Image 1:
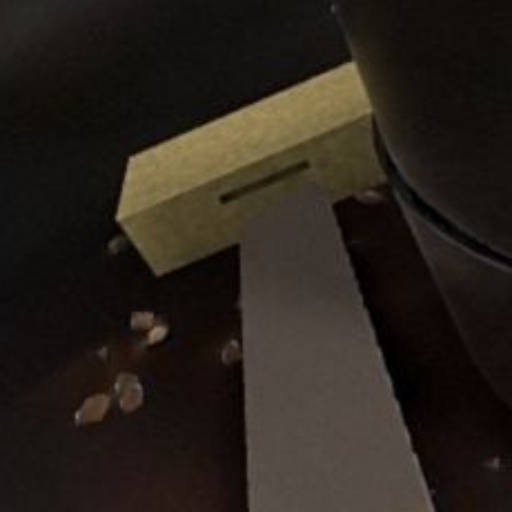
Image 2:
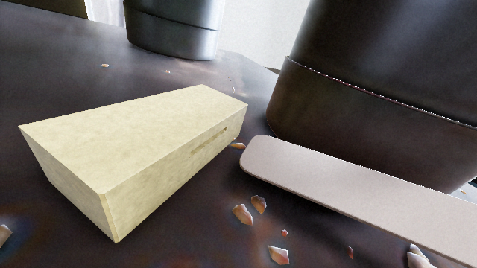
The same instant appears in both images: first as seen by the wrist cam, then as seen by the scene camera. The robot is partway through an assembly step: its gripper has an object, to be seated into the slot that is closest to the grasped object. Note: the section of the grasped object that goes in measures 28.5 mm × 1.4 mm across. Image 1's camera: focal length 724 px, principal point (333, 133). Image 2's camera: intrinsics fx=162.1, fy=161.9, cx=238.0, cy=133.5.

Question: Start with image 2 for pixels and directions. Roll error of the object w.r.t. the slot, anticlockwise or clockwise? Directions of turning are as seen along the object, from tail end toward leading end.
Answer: Anticlockwise

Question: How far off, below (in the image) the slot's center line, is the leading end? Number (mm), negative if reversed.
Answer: -5.0

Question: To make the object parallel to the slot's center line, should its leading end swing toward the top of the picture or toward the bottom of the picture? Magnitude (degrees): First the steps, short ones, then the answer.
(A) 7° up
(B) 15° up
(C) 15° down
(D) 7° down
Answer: Leading end at (246, 147)
50 mm back along its center line: (361, 189)
If it were straight, that would be at (354, 203)
The difference has a component of 15.3 px toward the top of the picture
At about 2.48 px/mm, that's 15.3 / 2.48 = 6.2 mm
Its tail end leans asin(6.2 / 50) = 7° that way, so its leading end points toward the bottom of the picture
Answer: A
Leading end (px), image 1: (280, 200)
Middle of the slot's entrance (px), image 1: (264, 182)
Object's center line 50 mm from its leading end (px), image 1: (297, 298)
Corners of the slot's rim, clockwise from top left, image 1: (218, 197), (306, 159), (310, 167), (222, 204)
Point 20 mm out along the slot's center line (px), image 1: (268, 219)
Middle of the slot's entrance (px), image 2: (210, 139)
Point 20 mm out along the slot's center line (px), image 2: (246, 158)
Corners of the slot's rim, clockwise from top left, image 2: (190, 152), (226, 126), (225, 131), (189, 157)
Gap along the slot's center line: 17.2 mm
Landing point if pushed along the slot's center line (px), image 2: (217, 132)
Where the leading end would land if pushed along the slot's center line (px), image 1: (276, 170)

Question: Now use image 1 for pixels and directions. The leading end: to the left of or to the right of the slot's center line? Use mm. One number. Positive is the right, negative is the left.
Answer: 4.0
